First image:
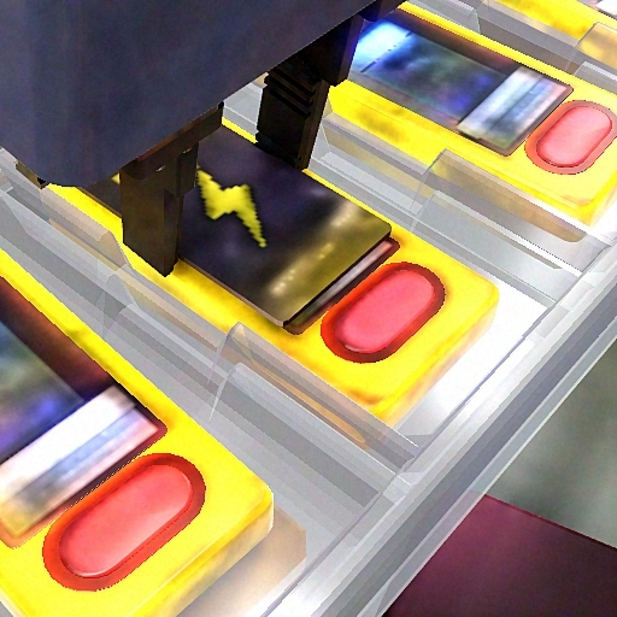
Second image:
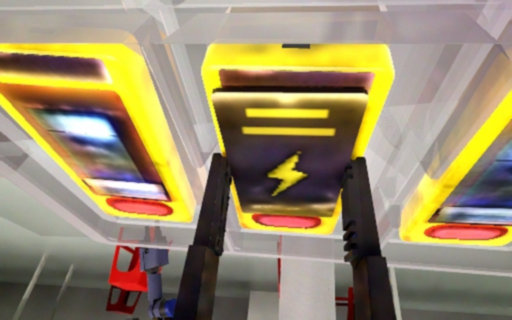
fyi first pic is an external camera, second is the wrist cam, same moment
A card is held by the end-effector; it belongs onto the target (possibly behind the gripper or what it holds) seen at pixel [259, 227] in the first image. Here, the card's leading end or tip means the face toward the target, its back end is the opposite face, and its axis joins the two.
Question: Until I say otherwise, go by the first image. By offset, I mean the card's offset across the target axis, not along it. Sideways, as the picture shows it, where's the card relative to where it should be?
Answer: Too far left

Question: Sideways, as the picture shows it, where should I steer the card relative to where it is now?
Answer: Further right

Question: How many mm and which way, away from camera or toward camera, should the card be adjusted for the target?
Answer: 9.1 mm toward the camera.
